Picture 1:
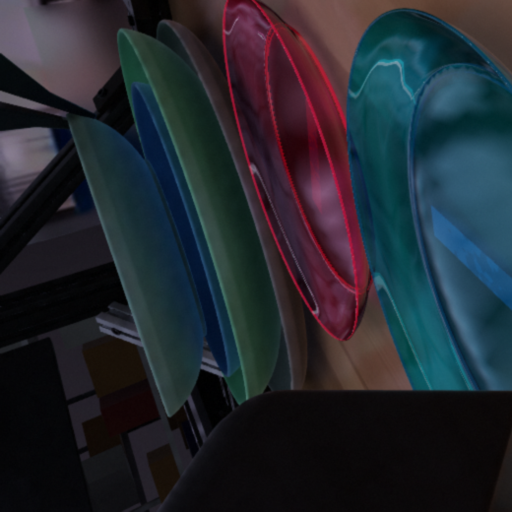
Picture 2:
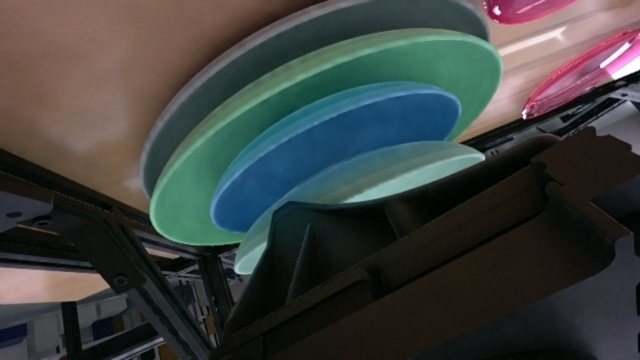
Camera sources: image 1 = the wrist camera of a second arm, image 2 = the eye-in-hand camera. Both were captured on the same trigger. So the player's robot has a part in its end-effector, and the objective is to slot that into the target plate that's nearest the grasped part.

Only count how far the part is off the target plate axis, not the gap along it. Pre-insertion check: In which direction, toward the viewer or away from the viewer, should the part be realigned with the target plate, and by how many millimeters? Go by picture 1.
Toward the viewer, 6.4 mm
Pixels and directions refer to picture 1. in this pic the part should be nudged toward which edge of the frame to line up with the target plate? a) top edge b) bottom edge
a
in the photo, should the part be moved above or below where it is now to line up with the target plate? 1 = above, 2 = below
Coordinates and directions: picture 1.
1
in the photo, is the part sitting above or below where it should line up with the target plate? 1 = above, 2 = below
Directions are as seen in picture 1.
2
